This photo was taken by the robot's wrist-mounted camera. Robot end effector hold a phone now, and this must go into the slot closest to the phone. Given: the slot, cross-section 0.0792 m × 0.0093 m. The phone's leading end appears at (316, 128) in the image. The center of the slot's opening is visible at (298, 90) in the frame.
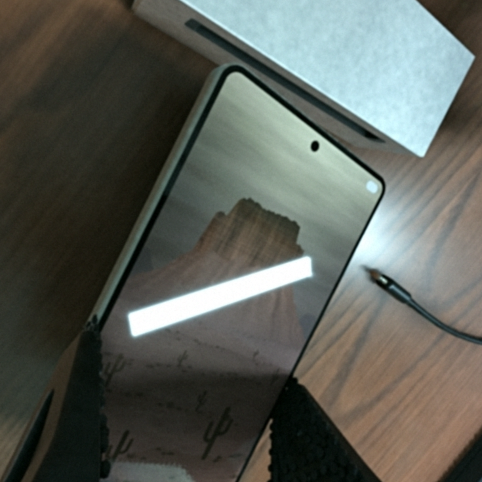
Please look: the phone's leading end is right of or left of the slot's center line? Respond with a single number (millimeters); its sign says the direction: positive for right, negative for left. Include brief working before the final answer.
Leading end at (316, 128), slot at (298, 90)
Gap along the axis ≈ 10.3 mm
Pushed straight in, it lands at (330, 98)
Its miss has a component of 32.2 px right
Scale that way ≈ 2.98 px/mm
Offset = 32.2 / 2.98 = 10.8 mm
Final answer: 10.8
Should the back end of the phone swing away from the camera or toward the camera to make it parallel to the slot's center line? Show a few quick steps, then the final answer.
Leading end at (316, 128)
50 mm back along its center line: (248, 263)
If it were straight, that would be at (253, 263)
The difference has a component of 4.0 px toward the camera
At about 0.59 px/mm, that's 4.0 / 0.59 = 6.8 mm
Its back end leans asin(6.8 / 50) = 8° that way, so its leading end points away from the camera
Final answer: away
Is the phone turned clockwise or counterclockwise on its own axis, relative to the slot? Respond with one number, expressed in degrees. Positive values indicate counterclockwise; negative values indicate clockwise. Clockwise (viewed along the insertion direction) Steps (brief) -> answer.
Across its leading end, its midline runs from (229, 59) to (380, 178)
Matched to the slot, that would run from (227, 60) to (383, 179)
So it's rolled about 3° clockwise
Final answer: -3
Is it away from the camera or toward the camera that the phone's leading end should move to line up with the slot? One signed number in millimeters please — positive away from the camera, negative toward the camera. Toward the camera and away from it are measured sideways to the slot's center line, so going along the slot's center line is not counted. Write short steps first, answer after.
Leading end at (316, 128), slot at (298, 90)
Gap along the axis ≈ 10.3 mm
Pushed straight in, it lands at (330, 98)
Its miss has a component of 6.3 px toward the camera
Scale that way ≈ 0.82 px/mm
Offset = 6.3 / 0.82 = 7.7 mm
Final answer: 7.7
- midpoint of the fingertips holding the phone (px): (200, 355)
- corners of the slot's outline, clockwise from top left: (192, 29), (201, 24), (381, 139), (365, 137)
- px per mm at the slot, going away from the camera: 0.8
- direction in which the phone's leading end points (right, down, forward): [0.45, -0.89, -0.02]
